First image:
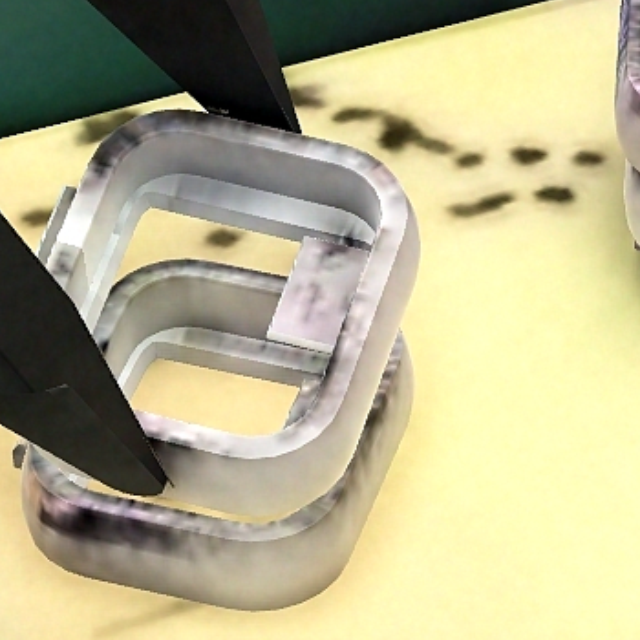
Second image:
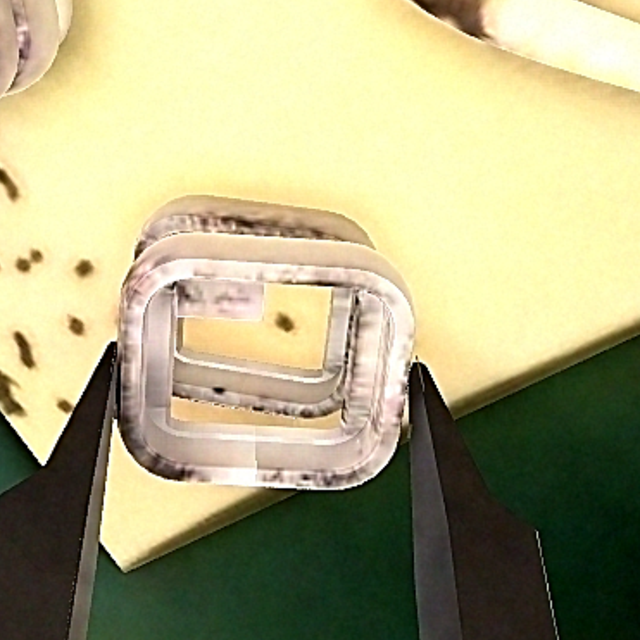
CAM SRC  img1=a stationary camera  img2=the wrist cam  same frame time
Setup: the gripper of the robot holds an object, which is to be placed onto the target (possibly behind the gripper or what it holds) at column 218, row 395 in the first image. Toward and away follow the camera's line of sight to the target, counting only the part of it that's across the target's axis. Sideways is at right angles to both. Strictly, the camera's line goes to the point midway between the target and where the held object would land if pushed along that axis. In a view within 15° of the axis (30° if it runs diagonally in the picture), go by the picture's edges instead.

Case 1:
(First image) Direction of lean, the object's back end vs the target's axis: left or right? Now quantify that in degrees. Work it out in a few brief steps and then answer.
Leading end at (219, 332)
10 mm back along its center line: (214, 286)
If it were straight, that would be at (216, 272)
The difference has a component of 2.3 px left
At about 8.26 px/mm, that's 2.3 / 8.26 = 0.3 mm
Its back end leans asin(0.3 / 10) = 2° that way, so its leading end points right
So: 2° left
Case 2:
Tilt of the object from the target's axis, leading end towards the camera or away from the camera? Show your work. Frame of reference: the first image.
If it were straight, the object would be seen about 47° from end-on
It's seen about 34° from end-on
Its back end leans 47 - 34 = 13° towards the camera, so its leading end points away from the camera
So: away
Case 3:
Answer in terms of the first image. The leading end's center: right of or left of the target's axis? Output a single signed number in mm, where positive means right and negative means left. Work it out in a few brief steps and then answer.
Leading end at (219, 332), target at (218, 395)
Gap along the axis ≈ 17.6 mm
Pushed straight on, it lands at (224, 433)
Its miss has a component of 4.6 px right
Scale that way ≈ 7.93 px/mm
Offset = 4.6 / 7.93 = 0.6 mm
So: 0.6
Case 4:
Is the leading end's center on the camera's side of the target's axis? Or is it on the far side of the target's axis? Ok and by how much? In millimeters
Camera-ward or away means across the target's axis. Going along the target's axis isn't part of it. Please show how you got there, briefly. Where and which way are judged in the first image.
The first image: leading end at (219, 332), target at (218, 395)
The second image: leading end at (261, 350), target at (246, 319)
Let g be the gap along the axis, d the offset away from the first image's camera, and s the offset to the right in the first image
s ≈ 0.6 mm
In the first image it looks 7.8 mm out along the axis: 0.72 g + 0.7 d = 7.8
In the second image it looks 4.9 mm across the axis (right is positive): -0.76 d - 0.64 s = 4.9
Solving: g = 17.6 mm, d = -7.0 mm
So: 7.0 mm to the camera's side
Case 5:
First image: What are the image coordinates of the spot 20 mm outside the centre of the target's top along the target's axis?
(211, 280)
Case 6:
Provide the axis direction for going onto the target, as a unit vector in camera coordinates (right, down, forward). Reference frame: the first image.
[0.00, 0.73, 0.69]
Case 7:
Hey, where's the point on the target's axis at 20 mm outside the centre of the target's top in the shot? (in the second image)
(223, 365)
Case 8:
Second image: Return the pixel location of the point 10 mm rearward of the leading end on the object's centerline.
(264, 375)
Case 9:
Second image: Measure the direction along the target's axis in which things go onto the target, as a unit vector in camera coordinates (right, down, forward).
[0.20, -0.34, 0.92]
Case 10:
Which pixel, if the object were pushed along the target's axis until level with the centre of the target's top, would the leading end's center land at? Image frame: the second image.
(278, 310)
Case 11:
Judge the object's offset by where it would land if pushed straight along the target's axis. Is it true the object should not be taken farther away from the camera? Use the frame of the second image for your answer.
No
